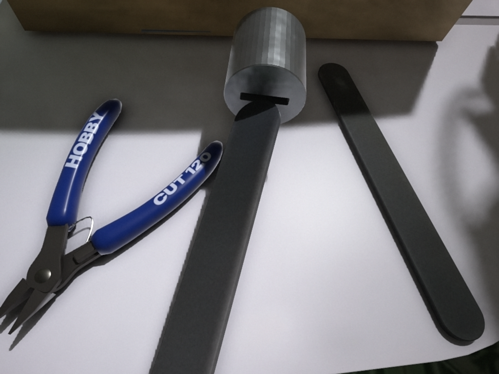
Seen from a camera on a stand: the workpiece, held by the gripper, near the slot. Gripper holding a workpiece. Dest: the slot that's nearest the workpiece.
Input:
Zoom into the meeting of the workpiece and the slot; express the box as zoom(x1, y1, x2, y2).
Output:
zoom(170, 80, 360, 270)
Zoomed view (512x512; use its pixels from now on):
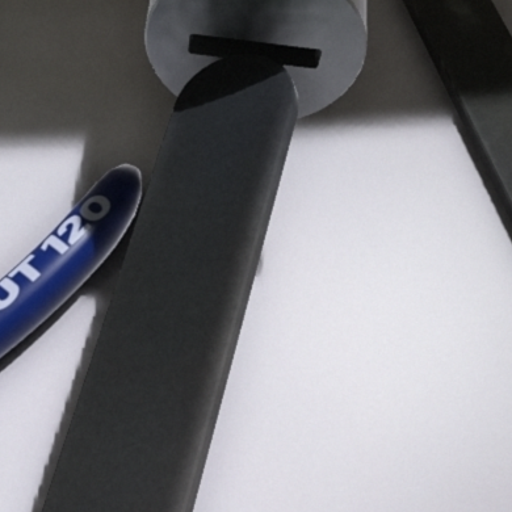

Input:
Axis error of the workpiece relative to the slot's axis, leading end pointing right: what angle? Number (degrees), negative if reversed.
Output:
10

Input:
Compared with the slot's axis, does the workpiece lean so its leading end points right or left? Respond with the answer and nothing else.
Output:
right

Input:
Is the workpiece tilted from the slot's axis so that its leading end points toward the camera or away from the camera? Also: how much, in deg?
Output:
9° toward

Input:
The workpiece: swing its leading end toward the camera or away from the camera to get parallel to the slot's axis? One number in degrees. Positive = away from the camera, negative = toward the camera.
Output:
9

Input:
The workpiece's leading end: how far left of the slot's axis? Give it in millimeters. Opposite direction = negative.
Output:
1

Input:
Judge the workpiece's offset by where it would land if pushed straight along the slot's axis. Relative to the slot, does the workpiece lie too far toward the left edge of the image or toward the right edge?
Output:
It lies too far toward the left edge.

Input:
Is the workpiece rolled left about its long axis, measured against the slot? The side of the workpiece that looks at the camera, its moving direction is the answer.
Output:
yes

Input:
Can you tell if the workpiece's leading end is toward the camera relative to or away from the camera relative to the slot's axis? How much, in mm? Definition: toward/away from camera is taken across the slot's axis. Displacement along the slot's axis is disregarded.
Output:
1 mm away

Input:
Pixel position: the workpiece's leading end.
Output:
(249, 58)

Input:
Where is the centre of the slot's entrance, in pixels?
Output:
(254, 51)

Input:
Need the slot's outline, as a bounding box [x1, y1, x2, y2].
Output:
[187, 33, 322, 69]

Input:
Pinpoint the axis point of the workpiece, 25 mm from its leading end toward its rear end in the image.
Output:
(213, 181)

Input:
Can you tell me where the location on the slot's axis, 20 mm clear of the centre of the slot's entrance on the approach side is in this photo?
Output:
(247, 140)

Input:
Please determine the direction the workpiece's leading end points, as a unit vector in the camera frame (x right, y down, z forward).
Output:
[0.26, -0.90, 0.34]

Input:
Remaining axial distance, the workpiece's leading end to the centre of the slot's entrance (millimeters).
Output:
1 mm

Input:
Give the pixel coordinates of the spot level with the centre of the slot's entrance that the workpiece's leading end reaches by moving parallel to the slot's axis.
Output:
(250, 53)

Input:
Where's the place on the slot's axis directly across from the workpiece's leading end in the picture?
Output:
(254, 56)
